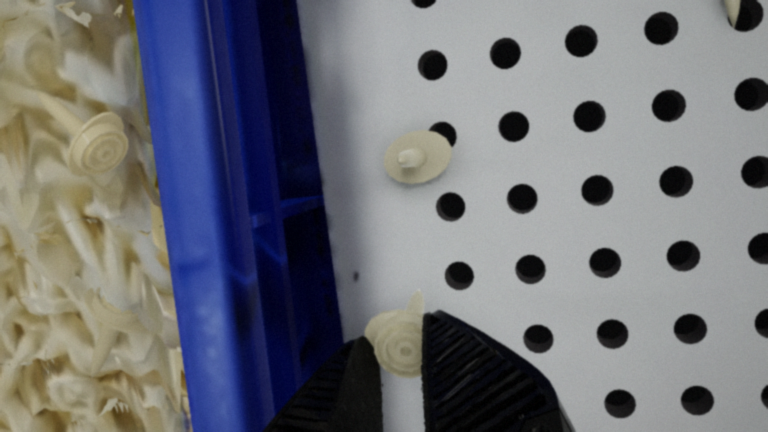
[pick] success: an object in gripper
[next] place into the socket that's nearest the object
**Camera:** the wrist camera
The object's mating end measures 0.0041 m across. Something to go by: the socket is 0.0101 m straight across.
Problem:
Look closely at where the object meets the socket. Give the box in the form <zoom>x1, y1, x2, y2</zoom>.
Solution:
<zoom>350, 230, 470, 350</zoom>
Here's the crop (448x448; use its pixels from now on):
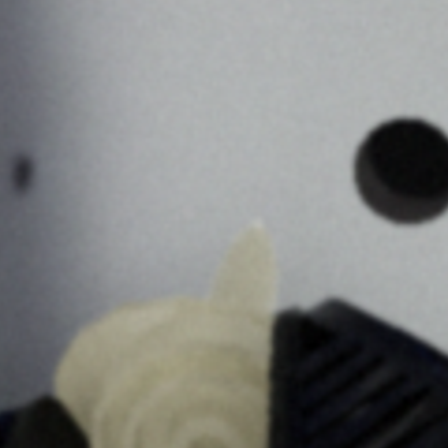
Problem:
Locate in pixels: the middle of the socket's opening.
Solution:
(408, 171)
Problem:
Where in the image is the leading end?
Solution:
(259, 218)
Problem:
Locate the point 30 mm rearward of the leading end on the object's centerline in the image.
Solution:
(221, 392)
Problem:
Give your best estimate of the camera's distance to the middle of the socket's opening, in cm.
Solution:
24.0 cm
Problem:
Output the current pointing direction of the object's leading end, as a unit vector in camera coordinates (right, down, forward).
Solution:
[0.14, -0.32, 0.94]
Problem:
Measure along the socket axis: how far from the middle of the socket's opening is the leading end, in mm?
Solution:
Hard to tell when looking along the axis: roughly 13 to 39 mm. A look from the side would settle it.
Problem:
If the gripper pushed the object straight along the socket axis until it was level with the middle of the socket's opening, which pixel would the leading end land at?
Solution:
(307, 153)
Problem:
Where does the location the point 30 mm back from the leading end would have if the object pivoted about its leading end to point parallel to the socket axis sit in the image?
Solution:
(191, 308)
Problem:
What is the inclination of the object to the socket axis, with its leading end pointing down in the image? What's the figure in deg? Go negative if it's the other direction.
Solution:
-12
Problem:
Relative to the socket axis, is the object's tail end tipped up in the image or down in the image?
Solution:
down
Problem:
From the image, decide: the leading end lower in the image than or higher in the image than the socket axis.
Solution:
higher
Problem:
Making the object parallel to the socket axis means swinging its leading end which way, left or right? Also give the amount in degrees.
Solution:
right, 4°
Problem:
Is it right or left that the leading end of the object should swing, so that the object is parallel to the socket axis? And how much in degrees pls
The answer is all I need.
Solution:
right, 4°
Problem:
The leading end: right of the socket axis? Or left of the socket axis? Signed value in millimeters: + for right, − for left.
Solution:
-9.5
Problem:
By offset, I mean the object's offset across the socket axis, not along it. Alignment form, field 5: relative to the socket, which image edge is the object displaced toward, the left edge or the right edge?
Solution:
Left edge
